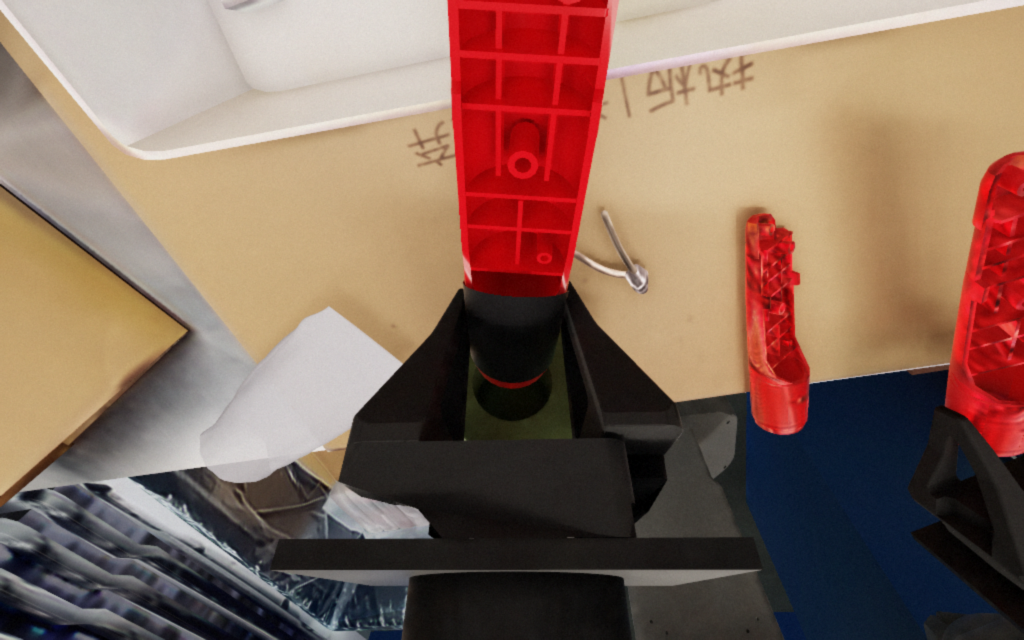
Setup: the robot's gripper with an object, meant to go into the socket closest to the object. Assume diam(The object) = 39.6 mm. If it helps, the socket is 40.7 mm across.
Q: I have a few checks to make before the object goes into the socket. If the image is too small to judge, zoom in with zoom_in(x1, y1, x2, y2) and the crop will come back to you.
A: zoom_in(320, 90, 740, 510)
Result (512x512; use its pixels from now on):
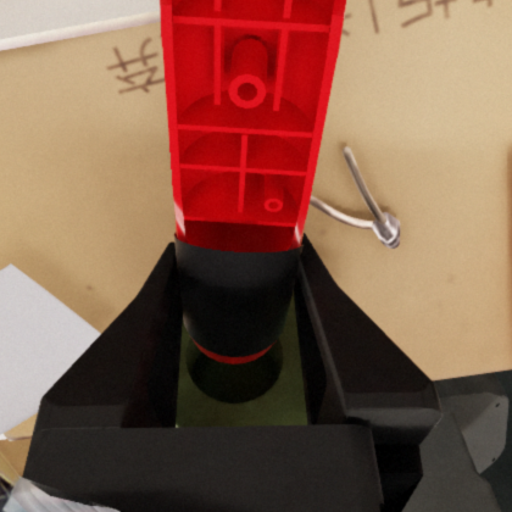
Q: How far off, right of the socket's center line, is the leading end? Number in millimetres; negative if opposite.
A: -0.2
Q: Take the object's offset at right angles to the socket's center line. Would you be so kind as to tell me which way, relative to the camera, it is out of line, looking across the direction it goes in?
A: Away from the camera
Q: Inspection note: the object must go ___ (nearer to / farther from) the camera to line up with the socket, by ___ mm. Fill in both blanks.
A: Nearer to, 6.4 mm
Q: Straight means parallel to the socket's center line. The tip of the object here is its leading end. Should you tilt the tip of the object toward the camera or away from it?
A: away
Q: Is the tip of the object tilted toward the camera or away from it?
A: toward
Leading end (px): x=233, y=324
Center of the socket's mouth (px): x=234, y=355
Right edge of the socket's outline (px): x=283, y=354
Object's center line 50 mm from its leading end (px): x=238, y=240
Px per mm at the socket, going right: 2.4
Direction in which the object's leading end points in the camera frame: [-0.03, 0.59, 0.80]
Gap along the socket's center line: 16.6 mm
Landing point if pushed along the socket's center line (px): x=234, y=341
